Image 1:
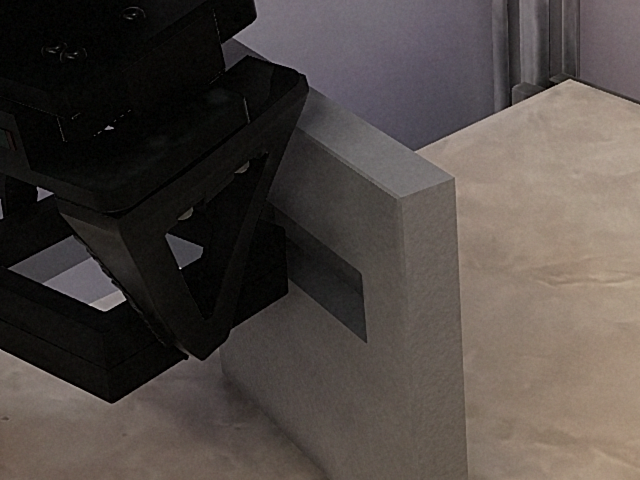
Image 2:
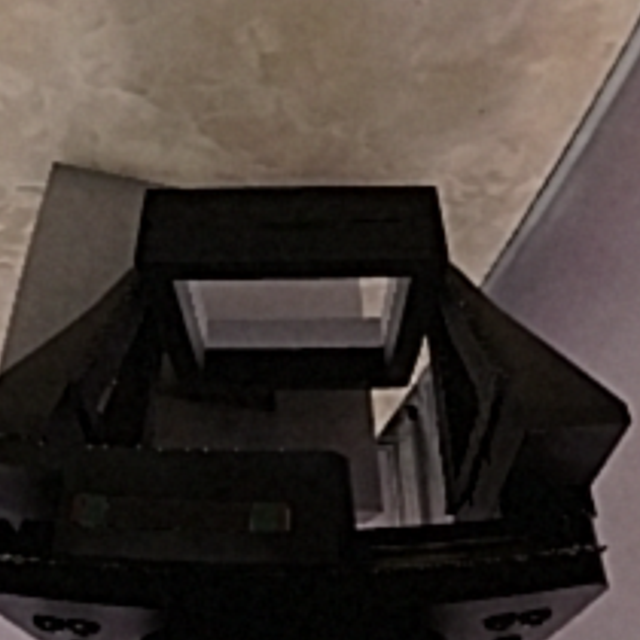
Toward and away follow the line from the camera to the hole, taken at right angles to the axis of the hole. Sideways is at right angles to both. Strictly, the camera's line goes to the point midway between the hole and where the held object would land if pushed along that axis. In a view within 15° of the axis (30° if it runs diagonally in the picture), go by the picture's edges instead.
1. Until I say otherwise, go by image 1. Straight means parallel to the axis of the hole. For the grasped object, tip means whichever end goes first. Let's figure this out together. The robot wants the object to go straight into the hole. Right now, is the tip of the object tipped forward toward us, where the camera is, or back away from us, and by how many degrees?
Back away from us, 18.6 degrees.

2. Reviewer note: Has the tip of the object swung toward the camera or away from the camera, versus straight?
The tip has swung 18.6° away from the camera.

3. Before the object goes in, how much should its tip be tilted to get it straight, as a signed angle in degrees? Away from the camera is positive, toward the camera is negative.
-18.6°

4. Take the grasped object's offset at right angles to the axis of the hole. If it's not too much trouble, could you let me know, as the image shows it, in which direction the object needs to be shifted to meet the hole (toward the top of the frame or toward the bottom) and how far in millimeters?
Toward the bottom of the frame, 17.7 mm

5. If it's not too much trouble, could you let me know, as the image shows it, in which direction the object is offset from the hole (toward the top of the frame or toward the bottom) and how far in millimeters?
Toward the top of the frame, 17.7 mm

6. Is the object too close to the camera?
No.

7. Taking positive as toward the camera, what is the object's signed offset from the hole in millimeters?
-28.0 mm

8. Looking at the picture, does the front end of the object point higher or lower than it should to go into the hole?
higher
